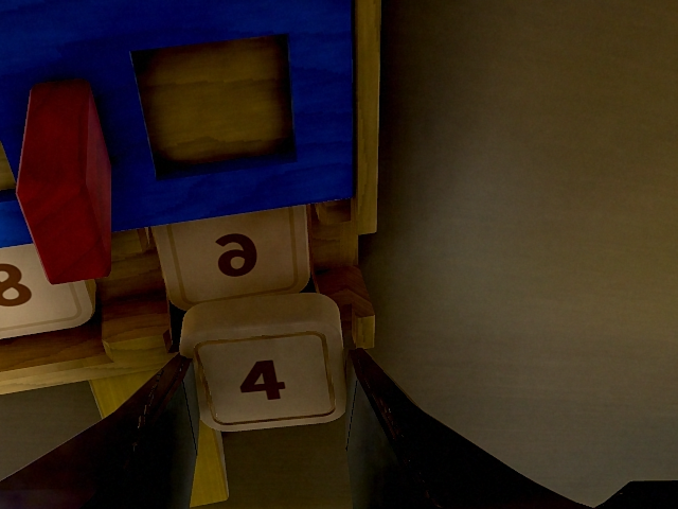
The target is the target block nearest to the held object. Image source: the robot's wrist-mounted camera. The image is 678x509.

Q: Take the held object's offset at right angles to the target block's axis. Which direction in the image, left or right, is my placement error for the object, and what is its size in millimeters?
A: Right, 3 mm
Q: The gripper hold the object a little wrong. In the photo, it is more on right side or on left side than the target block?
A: Right side
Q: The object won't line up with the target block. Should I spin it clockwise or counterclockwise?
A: Spin it 3° clockwise.
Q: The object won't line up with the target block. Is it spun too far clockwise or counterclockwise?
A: It's spun 3° too far counterclockwise.
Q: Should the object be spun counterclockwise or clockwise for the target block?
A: Clockwise
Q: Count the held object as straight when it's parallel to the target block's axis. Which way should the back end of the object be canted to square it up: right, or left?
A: It should be canted right.
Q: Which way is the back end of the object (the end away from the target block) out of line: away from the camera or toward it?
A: Toward it
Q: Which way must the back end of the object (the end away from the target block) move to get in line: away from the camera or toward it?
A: Away from the camera
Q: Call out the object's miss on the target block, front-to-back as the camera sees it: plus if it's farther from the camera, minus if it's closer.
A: +12 mm
